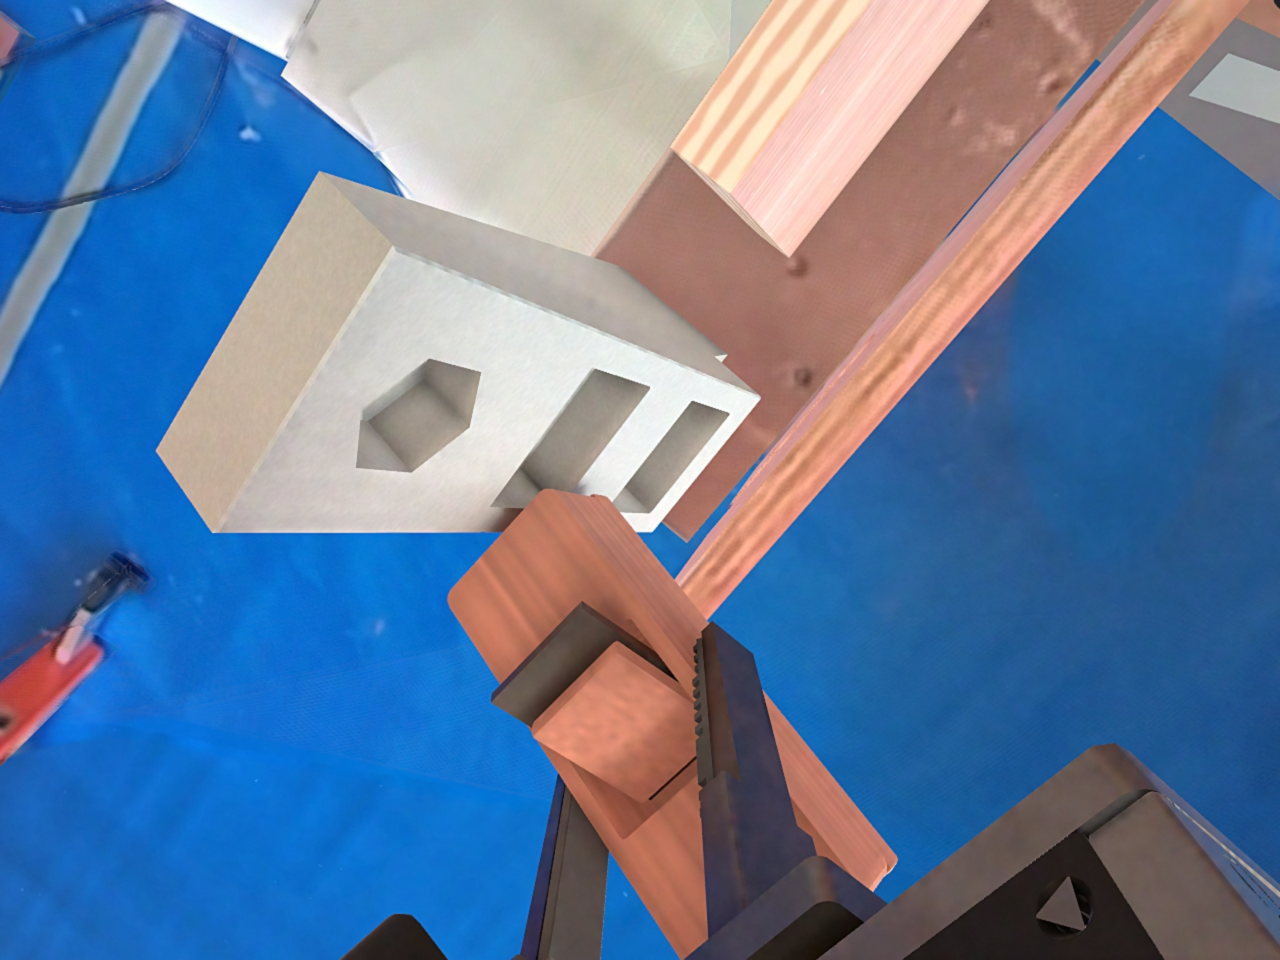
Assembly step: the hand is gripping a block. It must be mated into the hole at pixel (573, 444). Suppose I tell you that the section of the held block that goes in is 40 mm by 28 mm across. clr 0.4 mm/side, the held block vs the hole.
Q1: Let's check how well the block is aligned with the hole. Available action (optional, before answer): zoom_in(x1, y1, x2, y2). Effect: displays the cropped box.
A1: zoom_in(320, 270, 970, 920)
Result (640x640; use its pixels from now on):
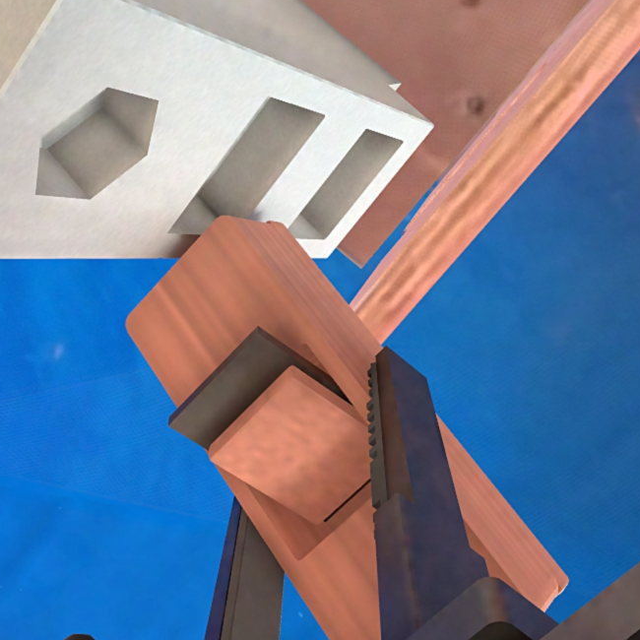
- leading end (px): x=204, y=270
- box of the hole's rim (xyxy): [166, 95, 326, 236]
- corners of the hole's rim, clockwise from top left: x=268, y=95, x=326, y=115, x=233, y=236, x=166, y=233
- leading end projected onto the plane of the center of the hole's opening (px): x=195, y=259

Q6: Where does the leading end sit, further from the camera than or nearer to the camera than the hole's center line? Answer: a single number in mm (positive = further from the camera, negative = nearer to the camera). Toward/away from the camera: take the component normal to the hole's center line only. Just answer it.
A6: +15.4

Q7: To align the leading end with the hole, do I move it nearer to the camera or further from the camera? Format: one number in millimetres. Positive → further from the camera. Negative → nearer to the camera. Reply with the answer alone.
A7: -15.4

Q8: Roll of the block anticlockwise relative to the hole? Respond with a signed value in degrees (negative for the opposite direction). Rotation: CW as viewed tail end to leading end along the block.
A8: -3

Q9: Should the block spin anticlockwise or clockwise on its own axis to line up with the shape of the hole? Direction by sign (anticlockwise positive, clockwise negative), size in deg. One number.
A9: +3

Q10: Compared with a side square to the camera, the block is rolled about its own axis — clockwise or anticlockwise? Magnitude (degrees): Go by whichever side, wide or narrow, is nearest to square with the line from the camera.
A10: anticlockwise, 26°

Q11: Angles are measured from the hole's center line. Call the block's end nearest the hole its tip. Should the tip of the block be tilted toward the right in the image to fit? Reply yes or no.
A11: no
